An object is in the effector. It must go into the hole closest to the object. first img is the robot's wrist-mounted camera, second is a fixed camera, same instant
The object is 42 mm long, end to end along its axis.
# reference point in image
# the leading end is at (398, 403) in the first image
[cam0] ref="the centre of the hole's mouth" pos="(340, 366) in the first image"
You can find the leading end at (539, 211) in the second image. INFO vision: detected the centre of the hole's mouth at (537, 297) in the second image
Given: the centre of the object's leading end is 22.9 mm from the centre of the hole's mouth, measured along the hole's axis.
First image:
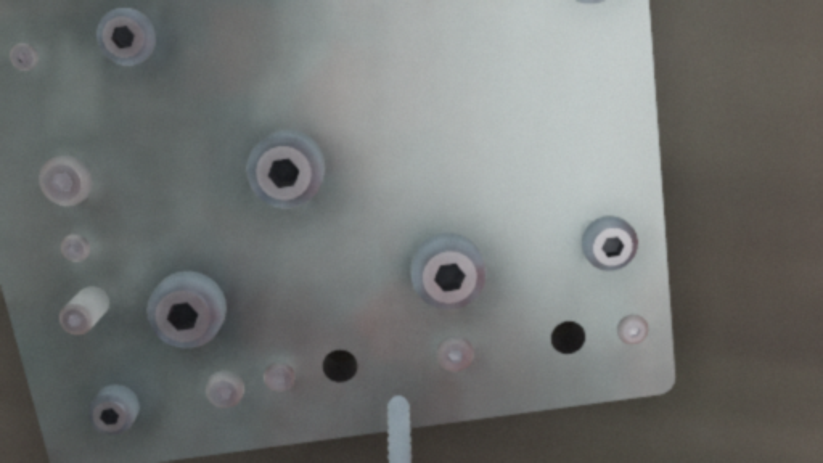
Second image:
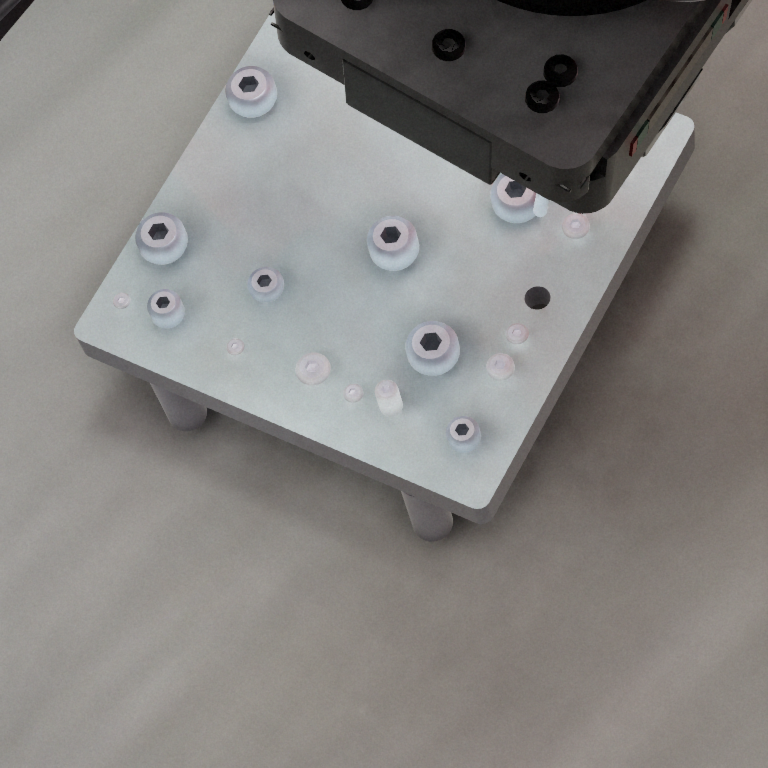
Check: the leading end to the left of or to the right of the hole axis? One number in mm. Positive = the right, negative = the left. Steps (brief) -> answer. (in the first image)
Leading end at (398, 403), hole at (340, 366)
Gap along the axis ≈ 22.9 mm
Pushed straight in, it lands at (395, 345)
Its miss has a component of 55.1 px to the right
Scale that way ≈ 5.69 px/mm
Offset = 55.1 / 5.69 = 9.7 mm
=> +9.7
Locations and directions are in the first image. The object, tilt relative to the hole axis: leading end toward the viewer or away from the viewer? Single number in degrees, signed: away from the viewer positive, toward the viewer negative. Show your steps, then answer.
If it were straight, the object would be seen about 26° from end-on
It's seen about 37° from end-on
Its back end leans 37 - 26 = 11° away from the viewer, so its leading end points toward the viewer
=> -11
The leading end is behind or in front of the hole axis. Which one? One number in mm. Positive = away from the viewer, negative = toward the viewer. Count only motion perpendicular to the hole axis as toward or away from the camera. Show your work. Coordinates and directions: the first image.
The first image: leading end at (398, 403), hole at (340, 366)
The second image: leading end at (539, 211), hole at (537, 297)
Let g be the gap along the axis, d the offset away from the first image's camera, and s the offset to the right in the first image
s ≈ 9.7 mm
In the first image it looks 4.6 mm out along the axis: 0.4 g + 0.92 d - 0.07 s = 4.6
In the second image it looks 19.3 mm out along the axis: 0.47 g - 0.64 d + 0.61 s = 19.3
Solving: g = 22.8 mm, d = -4.2 mm
=> -4.2
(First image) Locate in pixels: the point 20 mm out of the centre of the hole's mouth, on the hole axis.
(334, 417)
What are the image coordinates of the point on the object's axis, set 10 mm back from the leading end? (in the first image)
(399, 447)
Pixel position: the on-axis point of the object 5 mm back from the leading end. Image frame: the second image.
(541, 203)
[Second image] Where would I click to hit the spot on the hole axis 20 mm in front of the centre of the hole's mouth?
(530, 257)
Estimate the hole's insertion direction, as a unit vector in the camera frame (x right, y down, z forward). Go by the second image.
[0.14, 0.43, 0.89]
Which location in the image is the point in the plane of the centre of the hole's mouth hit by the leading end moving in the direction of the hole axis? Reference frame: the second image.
(548, 259)
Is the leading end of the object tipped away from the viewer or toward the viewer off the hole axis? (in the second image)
away
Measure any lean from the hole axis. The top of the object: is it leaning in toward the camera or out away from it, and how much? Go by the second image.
In toward the camera, 8 degrees
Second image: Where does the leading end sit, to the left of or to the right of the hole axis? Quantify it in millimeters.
right, 4.0 mm
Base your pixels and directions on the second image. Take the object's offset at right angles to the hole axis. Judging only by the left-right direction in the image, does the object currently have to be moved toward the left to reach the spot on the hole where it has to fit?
Yes
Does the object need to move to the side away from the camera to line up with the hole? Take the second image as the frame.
No
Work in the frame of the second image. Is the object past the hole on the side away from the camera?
Yes
